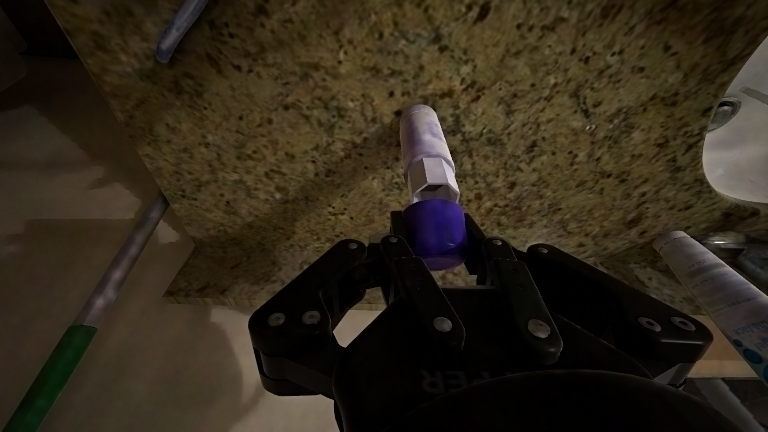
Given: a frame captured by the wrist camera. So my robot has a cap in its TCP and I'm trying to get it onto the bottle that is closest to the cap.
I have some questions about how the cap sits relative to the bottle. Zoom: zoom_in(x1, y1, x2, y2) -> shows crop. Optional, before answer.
zoom_in(370, 150, 500, 280)
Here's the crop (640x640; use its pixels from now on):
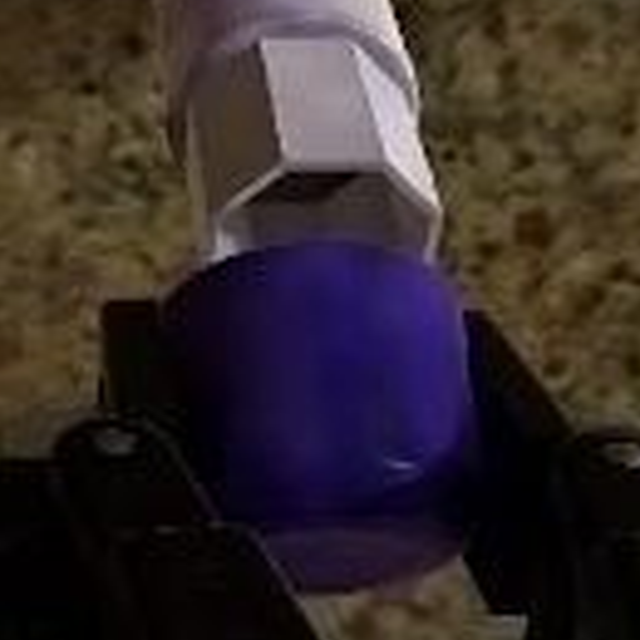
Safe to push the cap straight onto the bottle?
Not yet. Tilt the cap's back end 5 deg right and 18 deg closer to the camera, pivoting on its leading end. Move the cap 3.3 mm right. Then guide it straight on.
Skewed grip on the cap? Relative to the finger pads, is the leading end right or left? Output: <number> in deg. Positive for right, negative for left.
-1
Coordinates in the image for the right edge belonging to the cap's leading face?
(457, 293)
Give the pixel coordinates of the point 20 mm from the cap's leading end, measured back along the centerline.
(317, 465)
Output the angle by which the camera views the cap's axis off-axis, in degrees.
62
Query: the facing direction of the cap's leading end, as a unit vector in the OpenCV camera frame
[0.00, -0.88, 0.47]
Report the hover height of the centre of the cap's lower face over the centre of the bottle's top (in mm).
9.4
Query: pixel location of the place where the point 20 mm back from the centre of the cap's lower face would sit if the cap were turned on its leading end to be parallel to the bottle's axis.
(327, 435)
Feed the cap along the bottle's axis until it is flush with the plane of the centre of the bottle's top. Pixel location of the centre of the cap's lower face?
(293, 260)
